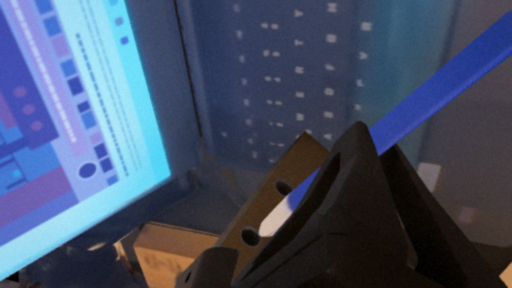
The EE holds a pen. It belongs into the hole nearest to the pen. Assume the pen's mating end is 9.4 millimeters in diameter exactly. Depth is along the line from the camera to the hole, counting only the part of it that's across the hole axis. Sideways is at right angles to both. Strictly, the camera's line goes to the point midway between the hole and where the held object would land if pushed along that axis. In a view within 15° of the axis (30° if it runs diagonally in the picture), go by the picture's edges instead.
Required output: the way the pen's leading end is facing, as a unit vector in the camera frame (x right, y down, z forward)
[-0.45, 0.51, 0.73]
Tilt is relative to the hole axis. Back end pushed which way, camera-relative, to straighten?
Away from the camera.
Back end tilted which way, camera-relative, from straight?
Toward the camera.
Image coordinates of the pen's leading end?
(260, 234)
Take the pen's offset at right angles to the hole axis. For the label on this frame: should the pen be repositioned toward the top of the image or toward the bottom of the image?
Top
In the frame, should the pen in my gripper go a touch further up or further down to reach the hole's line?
up
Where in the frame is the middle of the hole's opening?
(250, 236)
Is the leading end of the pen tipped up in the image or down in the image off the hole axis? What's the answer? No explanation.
up
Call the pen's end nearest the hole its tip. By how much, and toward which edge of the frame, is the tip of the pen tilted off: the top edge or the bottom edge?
2° toward the top edge
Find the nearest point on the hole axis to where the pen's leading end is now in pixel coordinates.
(263, 225)
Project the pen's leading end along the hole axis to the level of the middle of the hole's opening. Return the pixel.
(248, 245)
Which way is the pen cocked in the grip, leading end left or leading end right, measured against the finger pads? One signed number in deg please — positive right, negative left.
0
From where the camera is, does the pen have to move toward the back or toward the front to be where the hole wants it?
back
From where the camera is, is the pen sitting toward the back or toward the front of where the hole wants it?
front
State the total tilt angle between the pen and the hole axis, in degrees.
3
